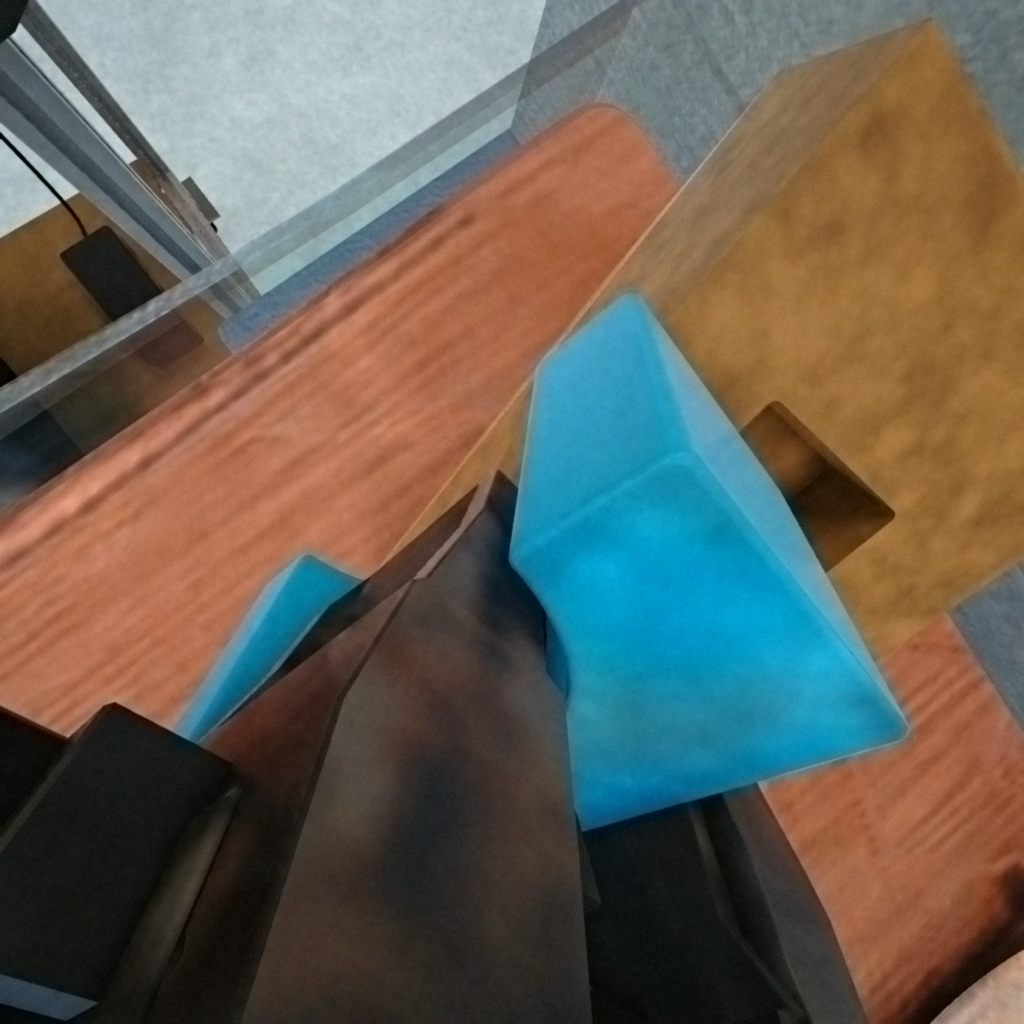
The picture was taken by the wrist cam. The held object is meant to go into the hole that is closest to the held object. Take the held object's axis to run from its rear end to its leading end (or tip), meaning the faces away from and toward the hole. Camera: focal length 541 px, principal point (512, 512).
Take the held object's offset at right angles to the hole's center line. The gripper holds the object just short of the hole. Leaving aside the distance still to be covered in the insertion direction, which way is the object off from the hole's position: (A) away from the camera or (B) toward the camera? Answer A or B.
B
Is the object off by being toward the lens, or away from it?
Toward the lens, 28.3 mm.
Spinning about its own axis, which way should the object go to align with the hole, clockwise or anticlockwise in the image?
It should go anticlockwise.
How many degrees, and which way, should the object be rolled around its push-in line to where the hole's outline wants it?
10° counterclockwise.
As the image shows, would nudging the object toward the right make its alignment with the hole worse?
No
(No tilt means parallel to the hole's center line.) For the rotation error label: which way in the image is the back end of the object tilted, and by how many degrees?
Left, 11°
